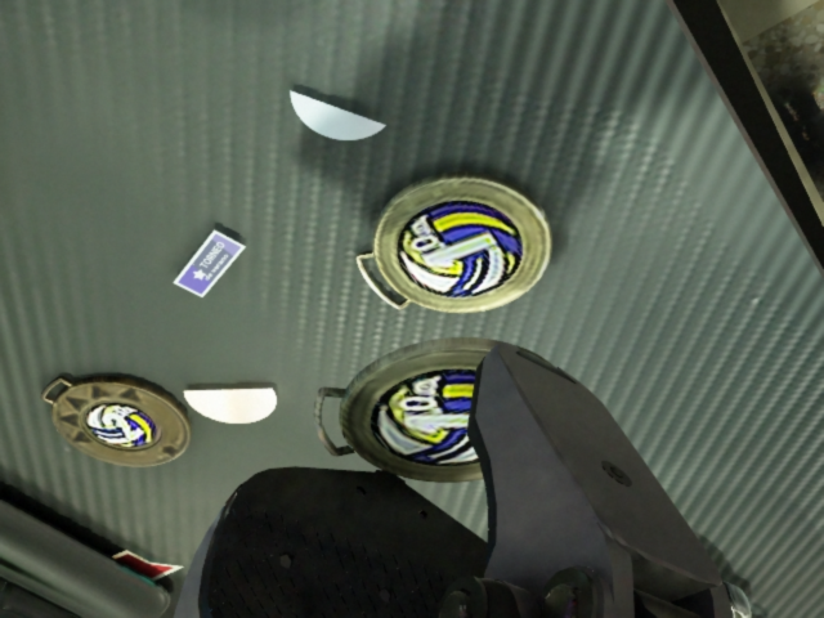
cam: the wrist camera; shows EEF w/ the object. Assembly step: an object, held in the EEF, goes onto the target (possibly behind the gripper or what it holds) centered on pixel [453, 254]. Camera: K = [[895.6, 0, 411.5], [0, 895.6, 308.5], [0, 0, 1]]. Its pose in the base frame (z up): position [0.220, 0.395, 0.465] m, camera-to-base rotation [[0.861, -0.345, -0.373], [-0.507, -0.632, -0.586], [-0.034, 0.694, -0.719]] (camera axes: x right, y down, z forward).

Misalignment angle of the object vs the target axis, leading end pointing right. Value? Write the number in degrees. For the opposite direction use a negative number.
-3
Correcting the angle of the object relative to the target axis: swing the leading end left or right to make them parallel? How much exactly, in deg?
right, 3 degrees
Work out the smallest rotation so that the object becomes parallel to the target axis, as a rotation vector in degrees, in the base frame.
[-5, -1, 0]
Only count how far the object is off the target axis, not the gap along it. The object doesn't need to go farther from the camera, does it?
Yes, it does.
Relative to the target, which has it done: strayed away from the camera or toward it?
toward
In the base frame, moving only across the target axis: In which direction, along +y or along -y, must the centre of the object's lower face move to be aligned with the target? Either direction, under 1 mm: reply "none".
-y
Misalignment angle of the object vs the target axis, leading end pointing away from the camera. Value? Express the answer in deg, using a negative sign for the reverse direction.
-3
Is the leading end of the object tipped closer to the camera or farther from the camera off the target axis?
closer
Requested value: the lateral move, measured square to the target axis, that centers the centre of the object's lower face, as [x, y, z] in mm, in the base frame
[-3.2, -9.8, 0.0]
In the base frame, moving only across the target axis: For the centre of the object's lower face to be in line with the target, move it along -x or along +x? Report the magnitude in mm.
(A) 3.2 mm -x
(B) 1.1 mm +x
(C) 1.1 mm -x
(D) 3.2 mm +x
A
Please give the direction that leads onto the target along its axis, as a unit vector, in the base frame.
[0.00, 0.00, -1.00]
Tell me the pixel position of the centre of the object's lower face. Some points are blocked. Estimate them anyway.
(442, 412)
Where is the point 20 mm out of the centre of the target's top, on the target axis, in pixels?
(453, 317)
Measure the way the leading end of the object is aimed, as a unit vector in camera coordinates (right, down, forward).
[-0.03, -0.73, 0.68]
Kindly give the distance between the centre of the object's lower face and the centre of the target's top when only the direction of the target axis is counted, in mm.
53.4 mm
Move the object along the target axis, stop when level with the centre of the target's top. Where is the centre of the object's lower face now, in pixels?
(444, 217)
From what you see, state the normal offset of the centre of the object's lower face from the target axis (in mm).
10.3 mm
